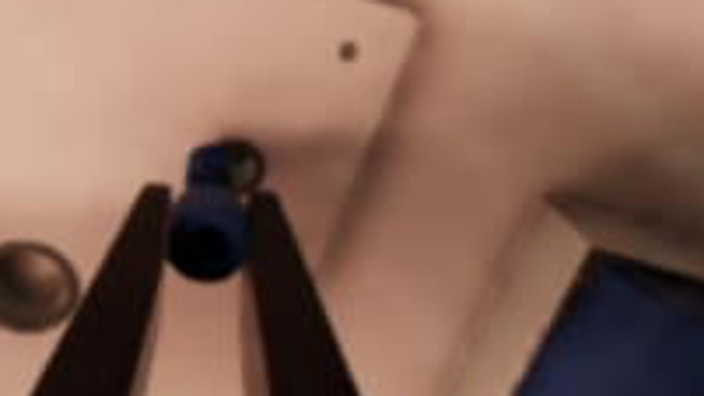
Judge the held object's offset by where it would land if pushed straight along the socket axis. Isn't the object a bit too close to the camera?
Yes

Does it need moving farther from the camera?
Yes.

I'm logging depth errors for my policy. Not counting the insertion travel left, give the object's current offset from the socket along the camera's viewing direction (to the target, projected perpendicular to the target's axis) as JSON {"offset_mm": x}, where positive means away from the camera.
{"offset_mm": -2.6}

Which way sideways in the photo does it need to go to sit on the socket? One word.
right

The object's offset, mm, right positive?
-4.6 mm
